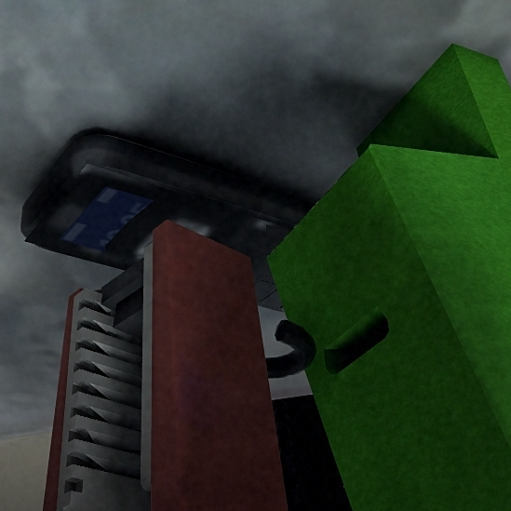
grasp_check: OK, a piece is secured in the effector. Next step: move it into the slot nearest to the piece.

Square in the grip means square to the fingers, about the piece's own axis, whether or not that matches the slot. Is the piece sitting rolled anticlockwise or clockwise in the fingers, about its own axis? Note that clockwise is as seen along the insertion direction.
clockwise
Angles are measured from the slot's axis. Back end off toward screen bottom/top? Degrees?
Toward screen top, 22°
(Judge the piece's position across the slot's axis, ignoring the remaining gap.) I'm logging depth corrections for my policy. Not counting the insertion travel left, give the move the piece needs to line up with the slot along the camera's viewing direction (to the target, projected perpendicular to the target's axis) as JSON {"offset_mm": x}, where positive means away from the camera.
{"offset_mm": -8.5}
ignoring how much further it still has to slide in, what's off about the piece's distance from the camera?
it's too far
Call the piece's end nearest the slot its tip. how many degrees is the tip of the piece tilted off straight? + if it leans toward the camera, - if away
-7°
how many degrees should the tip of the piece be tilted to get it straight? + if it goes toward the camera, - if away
+7°
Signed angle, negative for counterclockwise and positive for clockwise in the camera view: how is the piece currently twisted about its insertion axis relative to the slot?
4°
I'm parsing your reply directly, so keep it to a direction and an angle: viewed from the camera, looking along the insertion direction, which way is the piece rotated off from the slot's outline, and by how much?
clockwise 4°
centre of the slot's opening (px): (354, 342)
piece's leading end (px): (301, 367)
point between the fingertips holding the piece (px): (156, 282)
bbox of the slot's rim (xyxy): [323, 307, 388, 374]
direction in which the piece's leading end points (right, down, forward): [0.79, 0.45, 0.43]
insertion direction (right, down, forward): [0.89, 0.05, 0.45]
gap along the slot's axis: 7.0 mm
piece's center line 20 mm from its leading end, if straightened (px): (215, 372)
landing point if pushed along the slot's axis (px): (329, 365)
